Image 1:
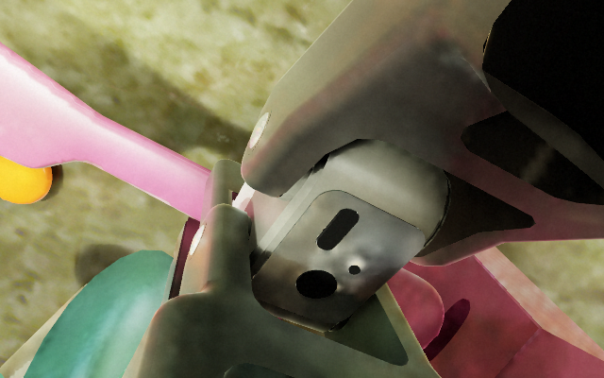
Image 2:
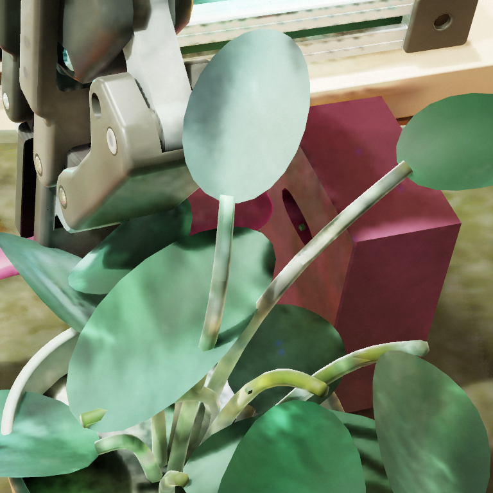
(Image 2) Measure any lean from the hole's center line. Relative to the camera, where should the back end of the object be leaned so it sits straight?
Toward the camera
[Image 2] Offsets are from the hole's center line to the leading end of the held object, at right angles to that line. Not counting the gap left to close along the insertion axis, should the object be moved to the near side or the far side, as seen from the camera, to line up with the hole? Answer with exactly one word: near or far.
far
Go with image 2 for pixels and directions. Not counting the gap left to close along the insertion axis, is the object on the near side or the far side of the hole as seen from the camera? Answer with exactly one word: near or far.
near
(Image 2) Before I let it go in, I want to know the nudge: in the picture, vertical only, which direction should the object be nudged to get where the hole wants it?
Down
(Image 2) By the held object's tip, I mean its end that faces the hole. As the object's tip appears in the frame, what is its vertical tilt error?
Tip tilted up
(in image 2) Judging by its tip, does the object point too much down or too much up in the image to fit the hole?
up
